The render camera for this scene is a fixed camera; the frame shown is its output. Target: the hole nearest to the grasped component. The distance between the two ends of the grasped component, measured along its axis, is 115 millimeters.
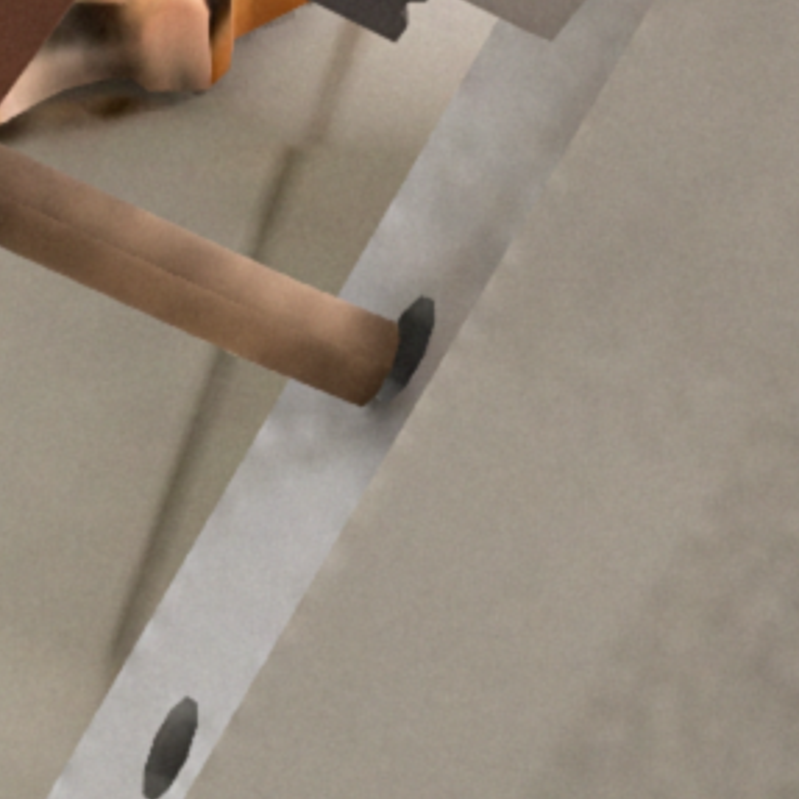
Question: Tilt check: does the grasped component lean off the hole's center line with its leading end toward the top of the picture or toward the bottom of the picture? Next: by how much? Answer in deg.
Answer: 1 deg up
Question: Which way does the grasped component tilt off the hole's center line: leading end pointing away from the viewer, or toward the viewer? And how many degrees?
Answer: 1 deg toward
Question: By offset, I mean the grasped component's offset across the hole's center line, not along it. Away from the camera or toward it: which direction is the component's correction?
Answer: Toward the camera.
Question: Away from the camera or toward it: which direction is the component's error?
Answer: Away from the camera.
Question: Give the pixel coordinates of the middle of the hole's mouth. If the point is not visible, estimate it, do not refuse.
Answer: (404,348)
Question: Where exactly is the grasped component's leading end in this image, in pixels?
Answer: (377,364)
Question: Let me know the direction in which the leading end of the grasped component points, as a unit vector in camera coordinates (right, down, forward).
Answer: [0.88, 0.38, 0.28]
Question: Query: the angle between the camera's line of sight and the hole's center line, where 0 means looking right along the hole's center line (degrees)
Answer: 70
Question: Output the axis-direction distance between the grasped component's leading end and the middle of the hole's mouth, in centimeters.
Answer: 0.1
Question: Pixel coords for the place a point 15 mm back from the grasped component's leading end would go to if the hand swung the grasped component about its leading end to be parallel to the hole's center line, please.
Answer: (211,289)
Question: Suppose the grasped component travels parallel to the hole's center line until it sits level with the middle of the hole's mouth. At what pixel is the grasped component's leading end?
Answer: (388,369)
